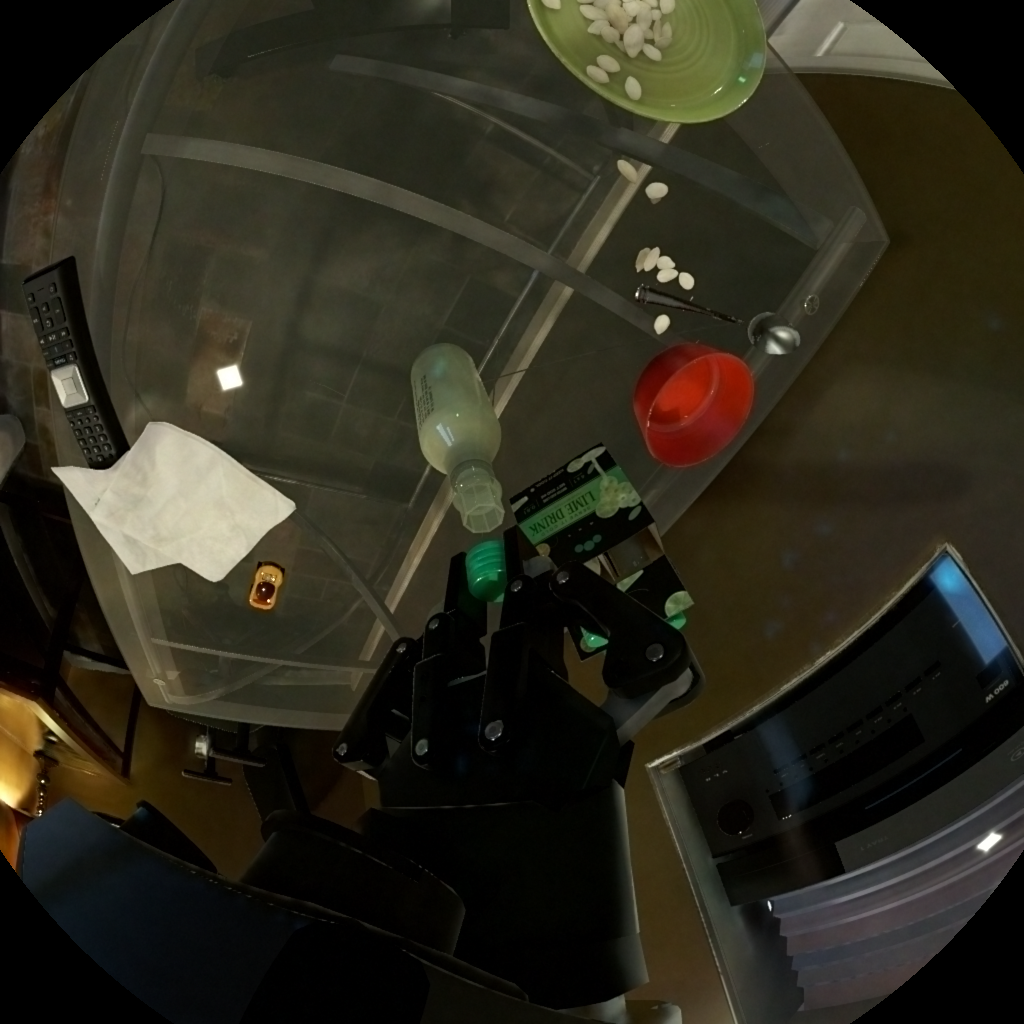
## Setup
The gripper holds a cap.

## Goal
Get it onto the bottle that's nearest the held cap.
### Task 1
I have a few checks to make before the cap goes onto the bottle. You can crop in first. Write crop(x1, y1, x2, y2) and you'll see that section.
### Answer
crop(450, 500, 570, 620)
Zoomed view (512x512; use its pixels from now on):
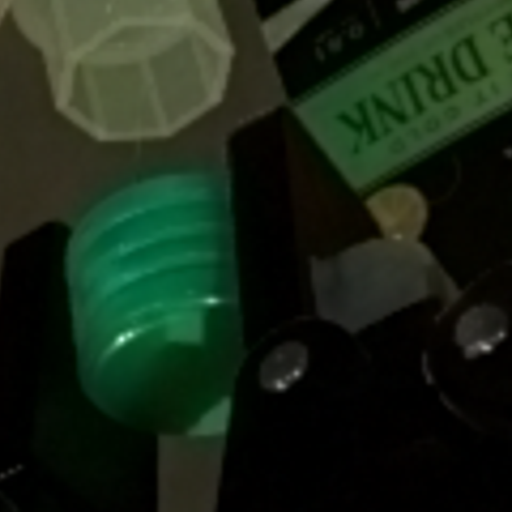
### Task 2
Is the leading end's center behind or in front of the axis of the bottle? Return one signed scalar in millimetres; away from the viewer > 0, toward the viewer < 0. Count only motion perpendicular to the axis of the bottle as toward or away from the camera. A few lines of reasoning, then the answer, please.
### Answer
Leading end at [182, 244], bottle at [144, 79]
Gap along the axis ≈ 14.8 mm
Pushed straight on, it lands at [154, 145]
Its miss has a component of 66.0 px away from the viewer
Scale that way ≈ 5.99 px/mm
Offset = 66.0 / 5.99 = 11.0 mm
Final answer: 11.0
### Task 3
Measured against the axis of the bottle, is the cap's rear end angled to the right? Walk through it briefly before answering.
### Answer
Leading end at [182, 244]
10 mm back along its center line: [194, 318]
If it were straight, that would be at [203, 316]
The difference has a component of 9.3 px to the left
At about 9.49 px/mm, that's 9.3 / 9.49 = 1.0 mm
Its rear end leans asin(1.0 / 10) = 6° that way, so its leading end points to the right
Final answer: No
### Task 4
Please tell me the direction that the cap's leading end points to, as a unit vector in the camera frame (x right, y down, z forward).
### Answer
[-0.15, -0.71, 0.68]
